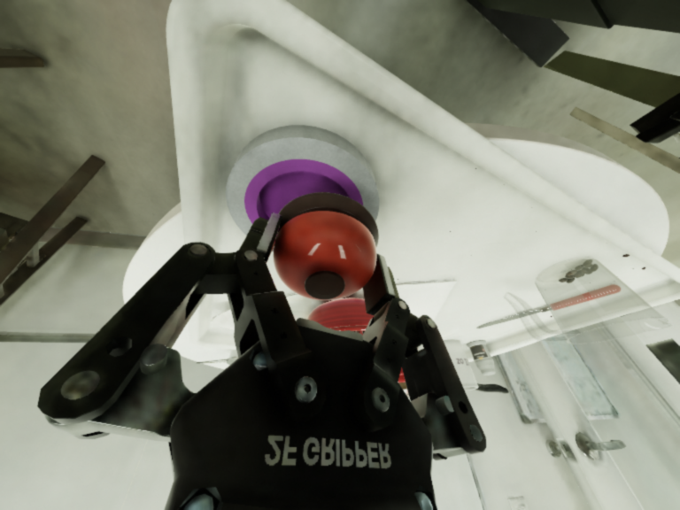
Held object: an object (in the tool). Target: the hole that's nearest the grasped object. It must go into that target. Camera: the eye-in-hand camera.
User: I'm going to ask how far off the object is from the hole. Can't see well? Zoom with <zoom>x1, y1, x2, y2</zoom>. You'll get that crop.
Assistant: <zoom>220, 60, 440, 280</zoom>
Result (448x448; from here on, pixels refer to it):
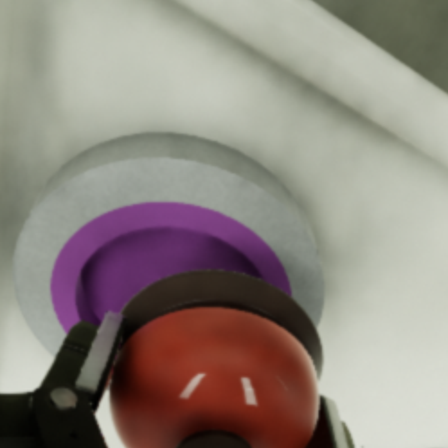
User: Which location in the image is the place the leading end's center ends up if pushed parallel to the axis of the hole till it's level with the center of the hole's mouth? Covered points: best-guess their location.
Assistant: (216, 307)
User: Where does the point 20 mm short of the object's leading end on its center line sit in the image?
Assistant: (214, 403)
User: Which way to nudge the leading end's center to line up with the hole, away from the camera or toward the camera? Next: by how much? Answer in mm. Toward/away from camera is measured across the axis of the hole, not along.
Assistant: 3.9 mm away
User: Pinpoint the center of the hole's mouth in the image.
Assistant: (175, 314)
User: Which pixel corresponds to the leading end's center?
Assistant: (217, 361)
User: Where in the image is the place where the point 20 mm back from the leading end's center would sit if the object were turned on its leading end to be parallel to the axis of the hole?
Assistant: (218, 408)
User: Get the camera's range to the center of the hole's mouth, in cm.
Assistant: 17.9 cm
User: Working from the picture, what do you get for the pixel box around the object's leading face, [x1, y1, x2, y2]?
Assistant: [111, 266, 320, 430]
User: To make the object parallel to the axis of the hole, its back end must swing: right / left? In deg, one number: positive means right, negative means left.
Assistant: 4
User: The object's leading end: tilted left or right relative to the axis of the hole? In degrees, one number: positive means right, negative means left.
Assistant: 4
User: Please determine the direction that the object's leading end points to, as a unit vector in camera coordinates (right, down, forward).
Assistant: [0.00, -0.70, 0.72]
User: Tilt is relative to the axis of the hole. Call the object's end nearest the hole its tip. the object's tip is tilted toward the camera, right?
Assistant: no
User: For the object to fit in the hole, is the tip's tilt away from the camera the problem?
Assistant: Yes
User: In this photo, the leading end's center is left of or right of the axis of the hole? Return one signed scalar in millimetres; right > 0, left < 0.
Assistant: 15.5
